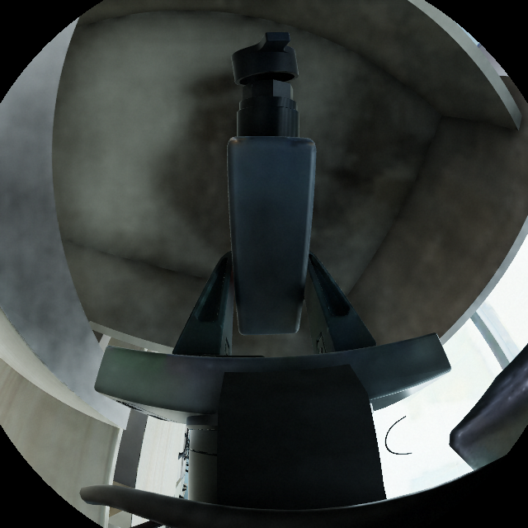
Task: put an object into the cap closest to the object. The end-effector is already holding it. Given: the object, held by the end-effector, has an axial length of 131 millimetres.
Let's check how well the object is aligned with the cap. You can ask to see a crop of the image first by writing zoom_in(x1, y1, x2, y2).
zoom_in(160, 10, 390, 240)
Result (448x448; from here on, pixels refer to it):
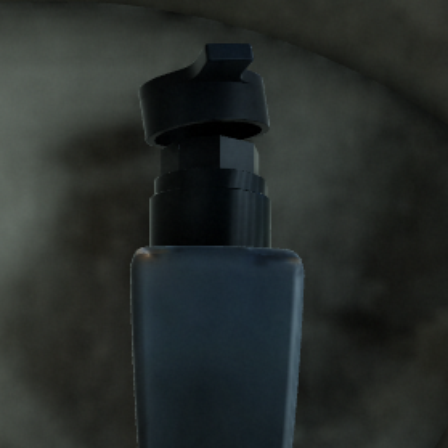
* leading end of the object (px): (210, 150)
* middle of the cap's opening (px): (208, 134)
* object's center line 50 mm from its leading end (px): (209, 331)
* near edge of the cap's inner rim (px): (206, 122)
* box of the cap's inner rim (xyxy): [155, 121, 262, 146]
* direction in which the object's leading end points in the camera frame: [0.00, -0.88, -0.48]
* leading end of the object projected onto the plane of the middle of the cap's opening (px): (209, 138)
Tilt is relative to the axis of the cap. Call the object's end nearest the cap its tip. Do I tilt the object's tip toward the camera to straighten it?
Yes.
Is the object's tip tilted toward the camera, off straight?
No.
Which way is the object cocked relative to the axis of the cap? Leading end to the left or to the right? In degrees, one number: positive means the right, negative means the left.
+7
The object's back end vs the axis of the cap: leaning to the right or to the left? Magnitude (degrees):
left, 7°
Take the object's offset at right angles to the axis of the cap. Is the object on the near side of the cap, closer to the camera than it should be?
No
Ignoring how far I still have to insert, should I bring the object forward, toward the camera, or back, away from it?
I should bring it forward.
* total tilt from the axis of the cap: 10°
